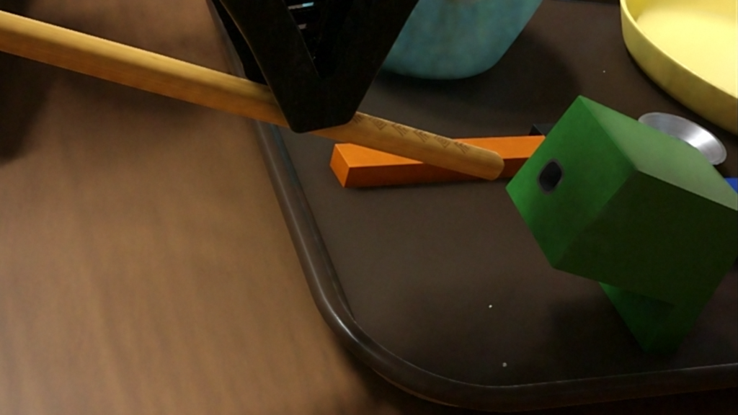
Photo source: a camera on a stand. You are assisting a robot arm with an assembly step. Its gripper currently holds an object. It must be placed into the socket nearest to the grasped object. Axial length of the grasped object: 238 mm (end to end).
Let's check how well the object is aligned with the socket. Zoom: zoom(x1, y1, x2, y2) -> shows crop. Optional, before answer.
zoom(390, 80, 610, 300)
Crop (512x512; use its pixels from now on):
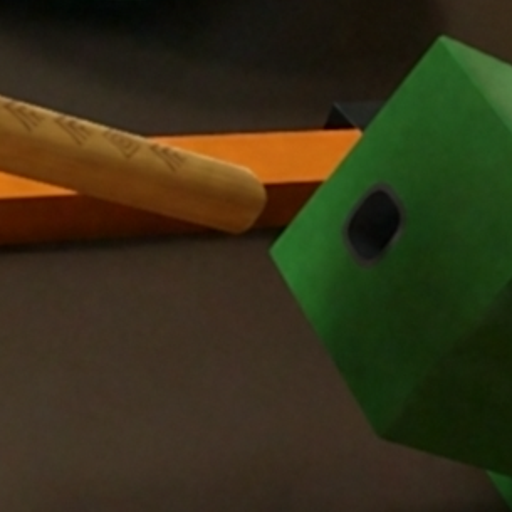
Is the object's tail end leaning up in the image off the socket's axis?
no
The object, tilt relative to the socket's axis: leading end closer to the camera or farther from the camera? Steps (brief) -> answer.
If it were straight, the object would be seen about 52° from end-on
It's seen about 46° from end-on
Its tail end leans 52 - 46 = 6° closer to the camera, so its leading end points farther from the camera
Final answer: farther
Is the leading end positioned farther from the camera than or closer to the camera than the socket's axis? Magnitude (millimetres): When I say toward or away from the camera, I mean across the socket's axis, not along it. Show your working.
Leading end at [246, 202], socket at [373, 225]
Gap along the axis ≈ 18.2 mm
Pushed straight in, it lands at [359, 243]
Its miss has a component of 6.5 px farther from the camera
Scale that way ≈ 5.59 px/mm
Offset = 6.5 / 5.59 = 1.2 mm
Final answer: farther, 1.2 mm
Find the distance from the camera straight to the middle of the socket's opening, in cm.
24.8 cm
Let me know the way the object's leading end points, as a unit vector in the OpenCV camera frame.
[0.79, 0.17, 0.59]
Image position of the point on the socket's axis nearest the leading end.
[260, 183]
